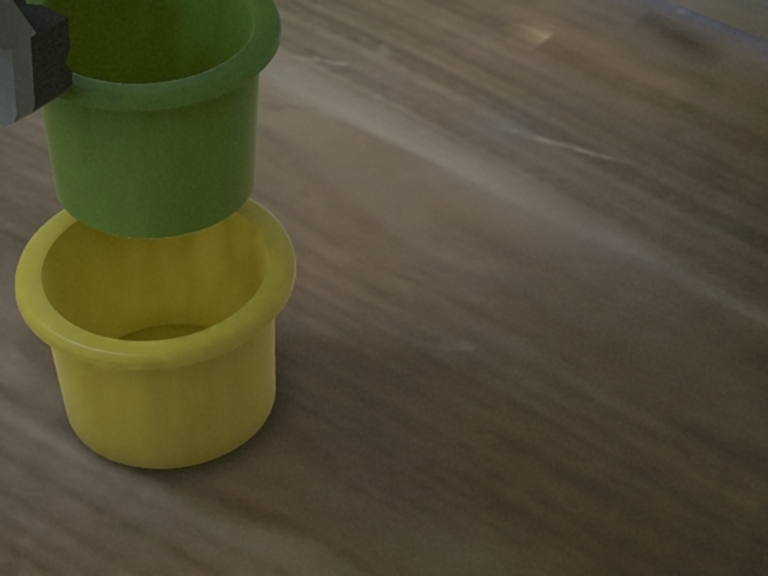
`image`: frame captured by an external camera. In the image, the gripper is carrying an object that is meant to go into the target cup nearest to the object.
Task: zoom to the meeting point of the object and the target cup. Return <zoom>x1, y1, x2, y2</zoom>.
<zoom>0, 10, 440, 450</zoom>
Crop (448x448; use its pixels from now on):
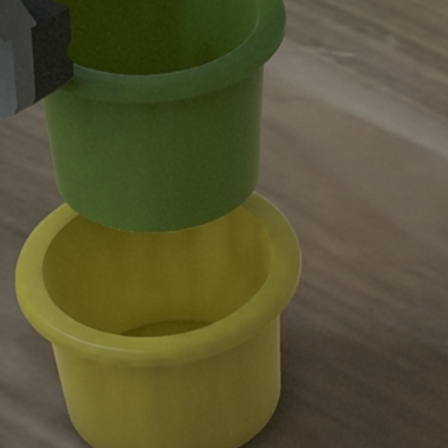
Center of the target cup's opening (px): (157, 258)
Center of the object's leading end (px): (158, 173)
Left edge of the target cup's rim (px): (41, 272)
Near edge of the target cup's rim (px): (166, 334)
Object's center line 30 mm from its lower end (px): (149, 41)
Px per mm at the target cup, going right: 5.2
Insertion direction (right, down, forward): [0.04, 0.76, 0.65]
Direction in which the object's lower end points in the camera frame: [0.01, 0.79, 0.61]
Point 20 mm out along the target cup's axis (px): (147, 176)
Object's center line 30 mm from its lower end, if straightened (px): (143, 46)
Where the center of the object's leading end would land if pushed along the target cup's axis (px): (164, 226)

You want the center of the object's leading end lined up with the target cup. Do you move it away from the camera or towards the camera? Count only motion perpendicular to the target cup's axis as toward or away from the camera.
Towards

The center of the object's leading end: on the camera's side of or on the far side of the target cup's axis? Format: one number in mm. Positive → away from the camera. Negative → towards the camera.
9.5

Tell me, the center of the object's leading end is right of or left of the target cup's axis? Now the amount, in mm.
Right, 2.2 mm

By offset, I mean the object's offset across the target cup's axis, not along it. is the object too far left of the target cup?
no

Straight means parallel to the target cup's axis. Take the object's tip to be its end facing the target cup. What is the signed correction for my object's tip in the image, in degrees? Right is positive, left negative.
2°

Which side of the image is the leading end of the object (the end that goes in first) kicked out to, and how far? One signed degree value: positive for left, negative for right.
2°

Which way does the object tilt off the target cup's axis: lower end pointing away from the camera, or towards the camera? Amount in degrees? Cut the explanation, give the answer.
Towards, 3°

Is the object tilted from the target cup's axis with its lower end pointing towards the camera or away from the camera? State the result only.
Towards
